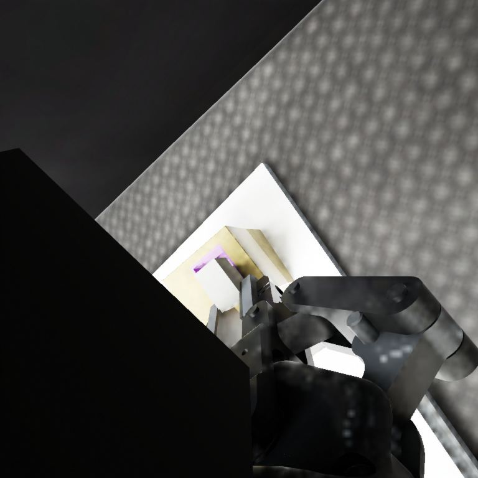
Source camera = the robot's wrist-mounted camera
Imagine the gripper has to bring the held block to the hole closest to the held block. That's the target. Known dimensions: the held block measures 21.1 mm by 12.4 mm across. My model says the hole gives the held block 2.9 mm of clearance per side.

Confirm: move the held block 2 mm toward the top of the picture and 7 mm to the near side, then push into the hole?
Not yet. That move goes the wrong way. Shift the held block 2 mm toward the top of the picture and 7 mm to the far side. Then push it straight in.
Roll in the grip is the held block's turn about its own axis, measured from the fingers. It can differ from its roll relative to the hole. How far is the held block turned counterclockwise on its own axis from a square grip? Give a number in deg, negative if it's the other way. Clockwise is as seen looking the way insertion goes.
-1
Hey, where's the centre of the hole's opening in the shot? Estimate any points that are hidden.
(221, 278)
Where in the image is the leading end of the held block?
(235, 280)
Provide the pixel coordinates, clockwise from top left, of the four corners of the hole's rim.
(193, 269), (219, 246), (251, 289), (224, 311)
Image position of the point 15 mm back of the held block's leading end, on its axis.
(225, 283)
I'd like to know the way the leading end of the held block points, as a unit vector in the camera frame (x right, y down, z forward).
[0.29, 0.01, 0.96]
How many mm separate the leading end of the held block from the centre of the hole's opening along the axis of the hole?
1 mm
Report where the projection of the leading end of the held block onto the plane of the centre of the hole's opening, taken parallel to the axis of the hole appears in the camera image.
(235, 280)
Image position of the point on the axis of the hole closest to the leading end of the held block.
(221, 279)
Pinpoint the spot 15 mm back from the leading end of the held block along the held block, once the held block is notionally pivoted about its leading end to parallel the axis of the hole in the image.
(225, 283)
